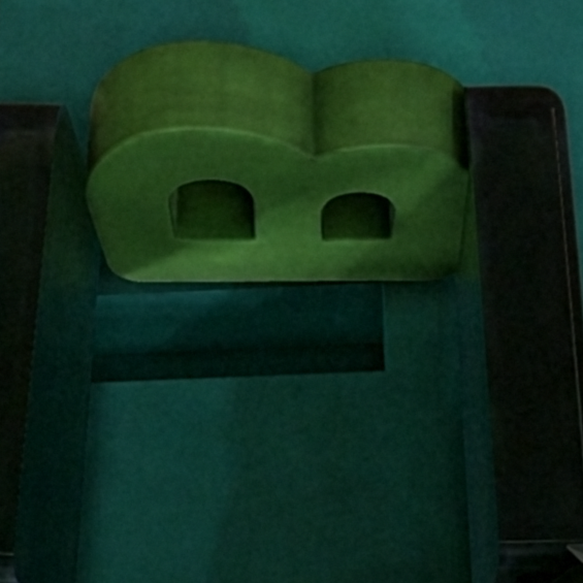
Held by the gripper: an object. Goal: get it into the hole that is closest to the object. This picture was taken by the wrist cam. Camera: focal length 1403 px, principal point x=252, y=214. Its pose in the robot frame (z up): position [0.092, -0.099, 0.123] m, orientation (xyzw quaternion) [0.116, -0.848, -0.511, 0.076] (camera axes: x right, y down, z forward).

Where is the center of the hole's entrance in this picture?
x=216, y=333

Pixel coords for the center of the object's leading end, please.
x=285, y=241

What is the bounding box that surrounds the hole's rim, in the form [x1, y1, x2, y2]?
[47, 282, 388, 384]

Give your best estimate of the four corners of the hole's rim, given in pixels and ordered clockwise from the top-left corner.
x=52, y=297, x=383, y=282, x=388, y=370, x=47, y=384

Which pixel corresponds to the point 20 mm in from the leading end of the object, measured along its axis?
x=284, y=118

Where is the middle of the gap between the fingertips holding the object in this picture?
x=284, y=162

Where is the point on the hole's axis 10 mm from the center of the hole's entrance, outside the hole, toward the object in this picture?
x=205, y=289

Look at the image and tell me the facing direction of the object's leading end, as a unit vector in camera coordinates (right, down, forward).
[0.02, 0.49, 0.87]

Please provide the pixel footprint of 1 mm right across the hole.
10.5

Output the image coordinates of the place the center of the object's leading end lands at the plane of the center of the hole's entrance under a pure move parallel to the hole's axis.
x=291, y=289

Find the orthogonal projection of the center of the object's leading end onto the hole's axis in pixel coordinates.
x=204, y=287

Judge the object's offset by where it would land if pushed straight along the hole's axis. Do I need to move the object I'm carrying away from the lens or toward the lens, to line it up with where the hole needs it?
I need to move it toward the lens.

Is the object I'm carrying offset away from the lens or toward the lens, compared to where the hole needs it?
It's offset away from the lens.

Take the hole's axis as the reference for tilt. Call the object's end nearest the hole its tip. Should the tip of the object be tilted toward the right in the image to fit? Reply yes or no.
yes

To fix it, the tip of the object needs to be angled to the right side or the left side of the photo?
It needs to be angled to the right side.

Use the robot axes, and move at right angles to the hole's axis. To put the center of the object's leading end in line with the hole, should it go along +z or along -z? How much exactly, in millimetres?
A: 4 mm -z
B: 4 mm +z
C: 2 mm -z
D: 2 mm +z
B

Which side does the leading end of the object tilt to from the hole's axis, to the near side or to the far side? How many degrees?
Near side, 1°

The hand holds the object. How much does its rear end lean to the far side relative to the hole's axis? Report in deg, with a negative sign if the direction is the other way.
+1

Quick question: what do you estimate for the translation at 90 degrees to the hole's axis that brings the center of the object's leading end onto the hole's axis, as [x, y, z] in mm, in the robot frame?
[6.8, 2.5, 4.2]

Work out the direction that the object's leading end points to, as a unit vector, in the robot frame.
[-0.30, 0.95, 0.03]

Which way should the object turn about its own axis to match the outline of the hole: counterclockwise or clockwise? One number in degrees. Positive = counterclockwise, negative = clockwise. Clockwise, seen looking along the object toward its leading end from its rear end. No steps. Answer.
+1

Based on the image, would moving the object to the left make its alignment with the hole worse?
No

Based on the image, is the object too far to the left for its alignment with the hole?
No

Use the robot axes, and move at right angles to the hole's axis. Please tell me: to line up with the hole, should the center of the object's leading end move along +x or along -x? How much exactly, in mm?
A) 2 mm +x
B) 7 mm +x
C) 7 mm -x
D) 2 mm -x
B

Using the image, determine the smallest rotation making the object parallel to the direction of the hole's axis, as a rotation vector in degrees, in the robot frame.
[-2, -1, 3]
